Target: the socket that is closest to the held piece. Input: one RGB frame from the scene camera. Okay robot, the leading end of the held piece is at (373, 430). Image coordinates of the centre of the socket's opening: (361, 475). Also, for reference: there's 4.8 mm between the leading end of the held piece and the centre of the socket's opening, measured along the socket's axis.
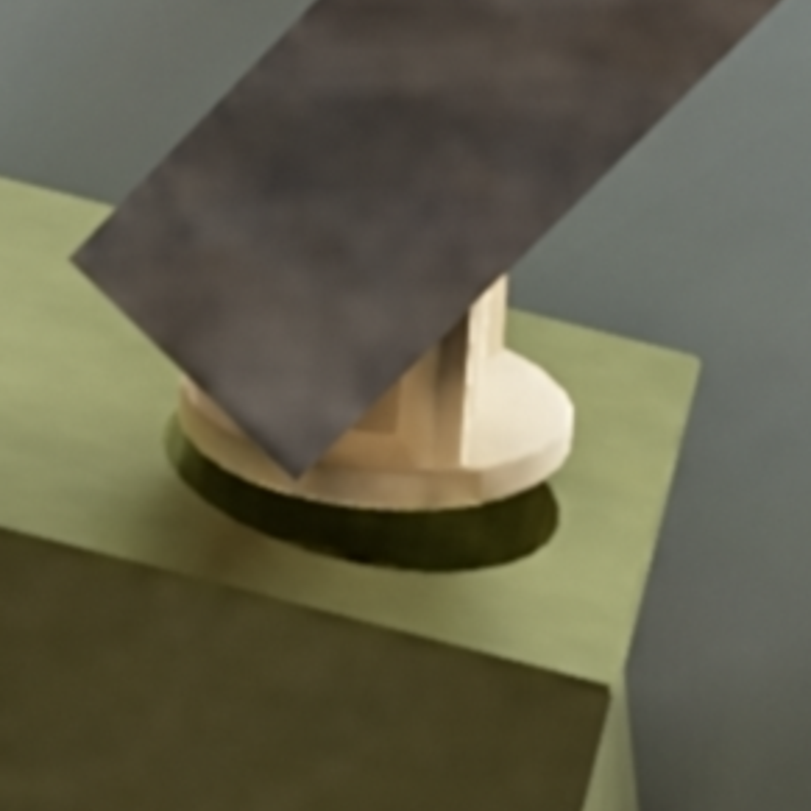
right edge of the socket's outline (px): (560, 522)
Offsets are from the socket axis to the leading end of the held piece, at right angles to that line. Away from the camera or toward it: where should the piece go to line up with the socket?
Away from it
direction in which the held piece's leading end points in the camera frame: [-0.08, 0.94, 0.34]
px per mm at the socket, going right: 16.3
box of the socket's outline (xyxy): [162, 382, 559, 573]
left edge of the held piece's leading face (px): (178, 408)
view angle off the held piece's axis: 67°
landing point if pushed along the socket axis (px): (356, 500)
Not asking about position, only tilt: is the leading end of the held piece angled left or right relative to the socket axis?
right
